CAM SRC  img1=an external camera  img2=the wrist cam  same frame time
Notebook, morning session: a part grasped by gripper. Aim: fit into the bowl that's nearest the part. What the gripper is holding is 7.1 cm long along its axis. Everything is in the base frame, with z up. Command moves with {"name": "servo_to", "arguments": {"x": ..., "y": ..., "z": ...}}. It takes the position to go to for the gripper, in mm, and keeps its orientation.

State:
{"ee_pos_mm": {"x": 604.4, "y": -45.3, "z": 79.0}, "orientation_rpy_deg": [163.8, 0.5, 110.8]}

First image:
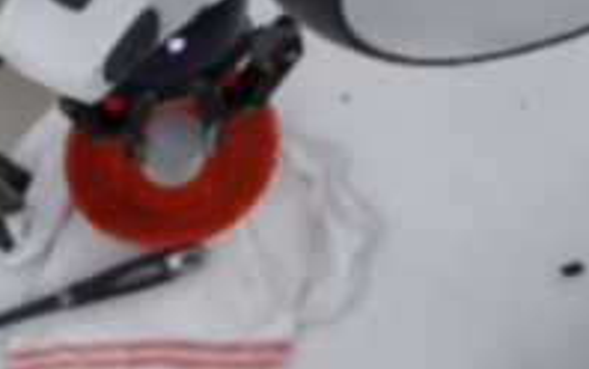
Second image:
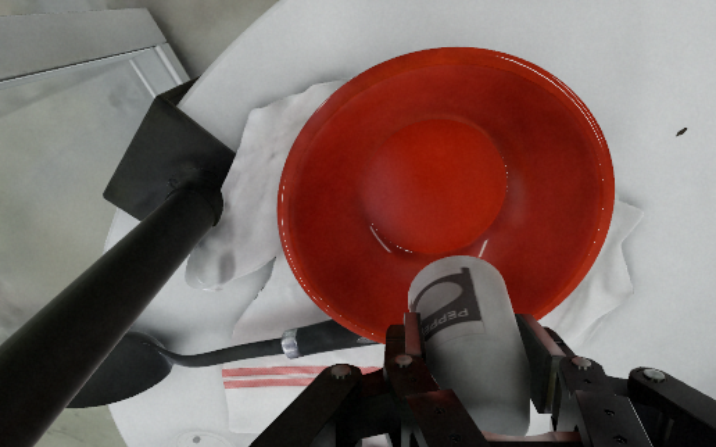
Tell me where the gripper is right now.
{"x": 604.4, "y": -45.3, "z": 79.0}
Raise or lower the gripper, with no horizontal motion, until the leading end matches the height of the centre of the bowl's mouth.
{"name": "servo_to", "arguments": {"x": 604.4, "y": -45.3, "z": 48.8}}
